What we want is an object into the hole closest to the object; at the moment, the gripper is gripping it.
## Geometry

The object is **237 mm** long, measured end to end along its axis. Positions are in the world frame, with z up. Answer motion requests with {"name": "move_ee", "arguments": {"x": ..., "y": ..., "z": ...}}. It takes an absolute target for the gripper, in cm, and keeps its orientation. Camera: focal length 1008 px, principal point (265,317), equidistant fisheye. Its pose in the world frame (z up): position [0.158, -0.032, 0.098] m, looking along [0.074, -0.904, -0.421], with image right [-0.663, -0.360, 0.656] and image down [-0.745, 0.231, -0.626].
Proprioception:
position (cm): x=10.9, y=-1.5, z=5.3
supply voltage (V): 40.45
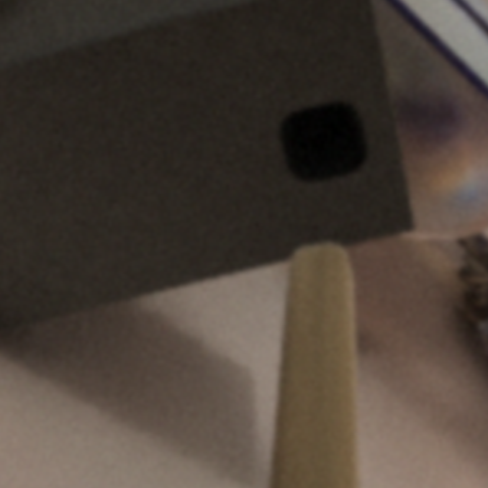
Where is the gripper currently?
x=10.9, y=-1.5, z=5.3
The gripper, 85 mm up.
{"name": "move_ee", "arguments": {"x": 10.9, "y": -1.5, "z": 13.8}}
